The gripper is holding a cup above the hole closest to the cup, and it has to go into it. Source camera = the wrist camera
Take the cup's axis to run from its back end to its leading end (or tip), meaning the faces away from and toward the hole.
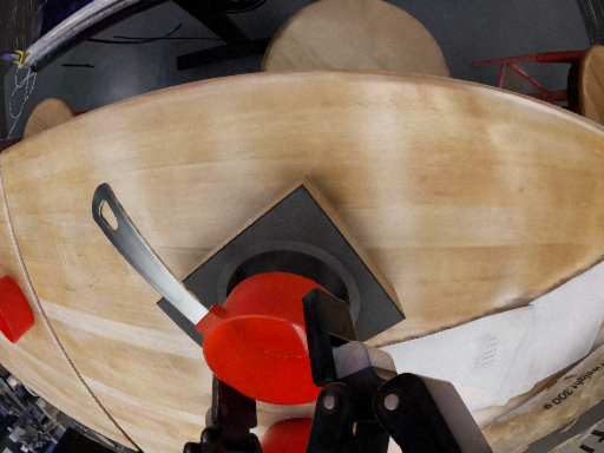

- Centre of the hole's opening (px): [286, 307]
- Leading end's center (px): [283, 319]
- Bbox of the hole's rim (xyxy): [226, 250, 350, 350]
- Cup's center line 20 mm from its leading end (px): [276, 347]
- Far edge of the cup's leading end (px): [276, 355]
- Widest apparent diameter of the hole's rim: 125 px
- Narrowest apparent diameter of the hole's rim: 99 px
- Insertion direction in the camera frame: [0.08, -0.33, 0.94]
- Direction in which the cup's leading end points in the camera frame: [0.11, -0.37, 0.92]
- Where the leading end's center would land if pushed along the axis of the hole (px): [285, 313]
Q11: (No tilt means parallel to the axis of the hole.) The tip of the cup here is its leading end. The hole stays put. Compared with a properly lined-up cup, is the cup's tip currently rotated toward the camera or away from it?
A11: The tip is rotated 3° toward the camera.
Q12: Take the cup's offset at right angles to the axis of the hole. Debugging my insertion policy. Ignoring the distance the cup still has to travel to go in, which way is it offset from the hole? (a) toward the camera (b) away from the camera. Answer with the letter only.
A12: b
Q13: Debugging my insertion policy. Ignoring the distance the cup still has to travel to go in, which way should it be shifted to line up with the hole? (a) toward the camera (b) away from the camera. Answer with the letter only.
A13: a
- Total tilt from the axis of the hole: 3°
